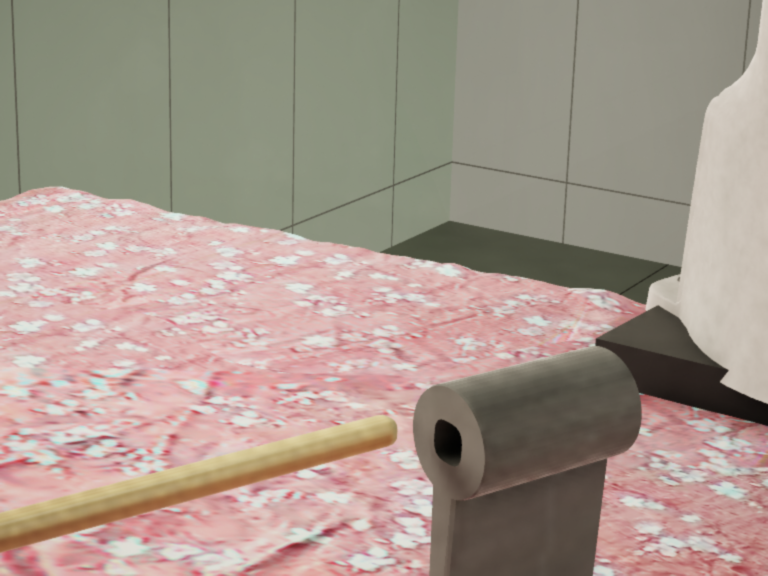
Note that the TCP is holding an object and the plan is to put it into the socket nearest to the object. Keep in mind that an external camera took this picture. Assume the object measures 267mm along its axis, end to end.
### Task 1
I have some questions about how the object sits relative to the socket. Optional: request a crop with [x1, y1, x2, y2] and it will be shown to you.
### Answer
[280, 320, 510, 550]
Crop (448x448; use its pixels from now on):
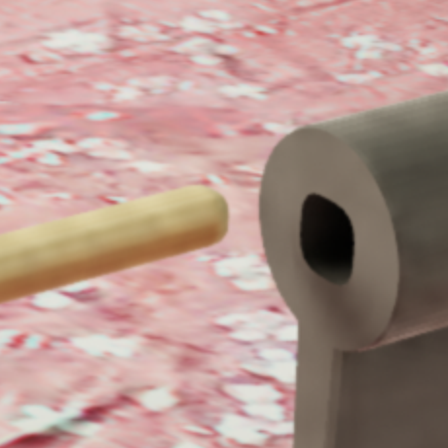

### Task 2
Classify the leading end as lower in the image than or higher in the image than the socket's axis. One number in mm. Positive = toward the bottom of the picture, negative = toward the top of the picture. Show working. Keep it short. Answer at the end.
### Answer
Leading end at [220, 210], socket at [326, 239]
Gap along the axis ≈ 8.4 mm
Pushed straight in, it lands at [277, 195]
Its miss has a component of 54.9 px toward the top of the picture
Scale that way ≈ 8.5 px/mm
Offset = 54.9 / 8.5 = 6.5 mm
=> -6.5

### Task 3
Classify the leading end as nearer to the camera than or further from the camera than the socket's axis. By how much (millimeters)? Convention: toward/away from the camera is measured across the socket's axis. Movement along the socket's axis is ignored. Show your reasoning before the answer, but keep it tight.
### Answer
Leading end at [220, 210], socket at [326, 239]
Gap along the axis ≈ 8.4 mm
Pushed straight in, it lands at [277, 195]
Its miss has a component of 36.6 px further from the camera
Scale that way ≈ 4.84 px/mm
Offset = 36.6 / 4.84 = 7.6 mm
=> 7.6 mm further

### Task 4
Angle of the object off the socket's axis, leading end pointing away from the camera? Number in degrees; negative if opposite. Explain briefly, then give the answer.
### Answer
If it were straight, the object would be seen about 56° from end-on
It's seen about 57° from end-on
Its tail end leans 57 - 56 = 1° further from the camera, so its leading end points nearer to the camera
=> -1
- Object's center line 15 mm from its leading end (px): [115, 238]
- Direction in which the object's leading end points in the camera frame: [0.81, -0.17, 0.56]
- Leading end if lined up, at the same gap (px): [269, 254]
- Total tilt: 0°
